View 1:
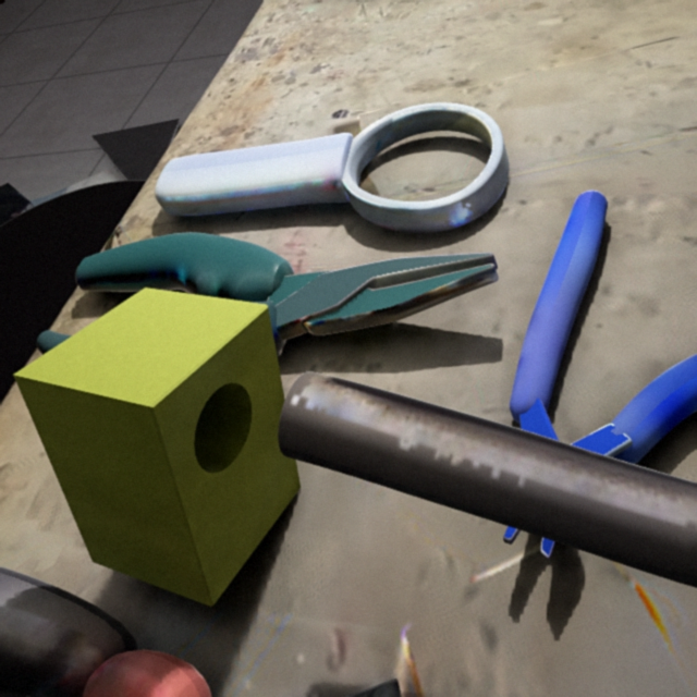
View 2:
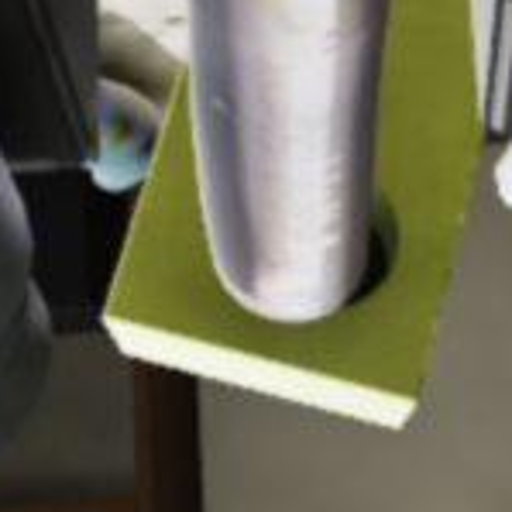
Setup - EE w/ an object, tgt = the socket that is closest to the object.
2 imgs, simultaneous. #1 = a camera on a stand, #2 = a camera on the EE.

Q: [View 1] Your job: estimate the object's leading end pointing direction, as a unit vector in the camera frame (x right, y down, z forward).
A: [-0.93, -0.23, 0.29]

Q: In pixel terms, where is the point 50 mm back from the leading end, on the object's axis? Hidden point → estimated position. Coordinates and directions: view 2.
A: (282, 74)

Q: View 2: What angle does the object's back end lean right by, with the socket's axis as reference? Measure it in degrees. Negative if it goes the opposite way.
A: -2

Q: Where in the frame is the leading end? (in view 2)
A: (291, 250)

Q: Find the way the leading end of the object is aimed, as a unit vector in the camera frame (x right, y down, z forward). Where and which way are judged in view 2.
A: [-0.04, 0.48, 0.88]

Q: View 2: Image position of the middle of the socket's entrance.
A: (320, 231)

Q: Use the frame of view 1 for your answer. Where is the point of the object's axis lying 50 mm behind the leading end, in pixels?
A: (548, 486)

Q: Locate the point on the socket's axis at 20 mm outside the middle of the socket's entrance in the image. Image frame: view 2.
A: (324, 200)

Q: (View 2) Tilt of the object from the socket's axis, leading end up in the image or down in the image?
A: Down

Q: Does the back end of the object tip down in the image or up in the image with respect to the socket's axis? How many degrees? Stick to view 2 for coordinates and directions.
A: Up, 9 degrees

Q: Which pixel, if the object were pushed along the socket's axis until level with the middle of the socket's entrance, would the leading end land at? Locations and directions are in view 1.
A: (225, 398)

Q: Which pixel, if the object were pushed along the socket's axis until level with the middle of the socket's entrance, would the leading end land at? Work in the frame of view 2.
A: (290, 274)

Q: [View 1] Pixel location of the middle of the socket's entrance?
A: (224, 428)

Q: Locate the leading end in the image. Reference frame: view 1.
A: (296, 413)

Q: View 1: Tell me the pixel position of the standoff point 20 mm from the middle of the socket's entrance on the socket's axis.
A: (306, 447)

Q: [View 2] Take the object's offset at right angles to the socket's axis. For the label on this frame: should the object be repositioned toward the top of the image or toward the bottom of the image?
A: Top

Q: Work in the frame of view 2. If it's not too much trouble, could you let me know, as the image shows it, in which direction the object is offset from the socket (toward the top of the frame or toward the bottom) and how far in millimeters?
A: Toward the bottom of the frame, 5.6 mm
